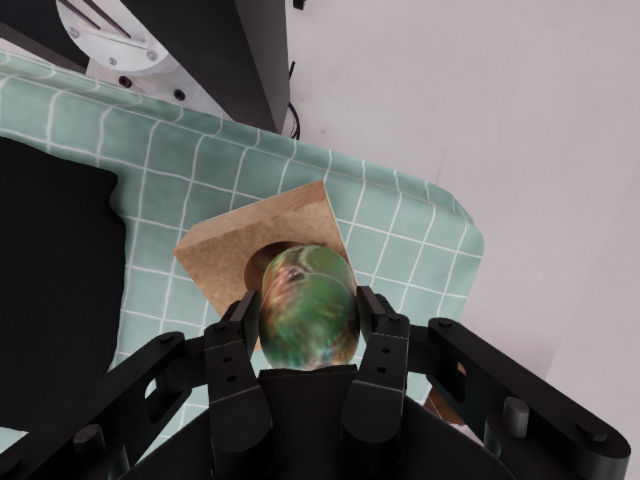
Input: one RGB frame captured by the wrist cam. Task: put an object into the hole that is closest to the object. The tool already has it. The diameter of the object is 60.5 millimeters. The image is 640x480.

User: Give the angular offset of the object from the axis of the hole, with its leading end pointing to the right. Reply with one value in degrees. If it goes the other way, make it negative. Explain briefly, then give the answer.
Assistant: Leading end at (308,285)
50 mm back along its center line: (309,339)
If it were straight, that would be at (310,349)
The difference has a component of 1.4 px to the left
At about 2.0 px/mm, that's 1.4 / 2.0 = 0.7 mm
Its tail end leans asin(0.7 / 50) = 1° that way, so its leading end points to the right
So: 1
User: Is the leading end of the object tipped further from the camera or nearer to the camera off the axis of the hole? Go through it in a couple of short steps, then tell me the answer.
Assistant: If it were straight, the object would be seen about 39° from end-on
It's seen about 32° from end-on
Its tail end leans 39 - 32 = 7° nearer to the camera, so its leading end points further from the camera
So: further
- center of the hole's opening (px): (288,279)
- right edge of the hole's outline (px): (332,279)
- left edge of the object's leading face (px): (262,285)
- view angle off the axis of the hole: 38 deg
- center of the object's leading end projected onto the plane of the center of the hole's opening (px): (308,277)
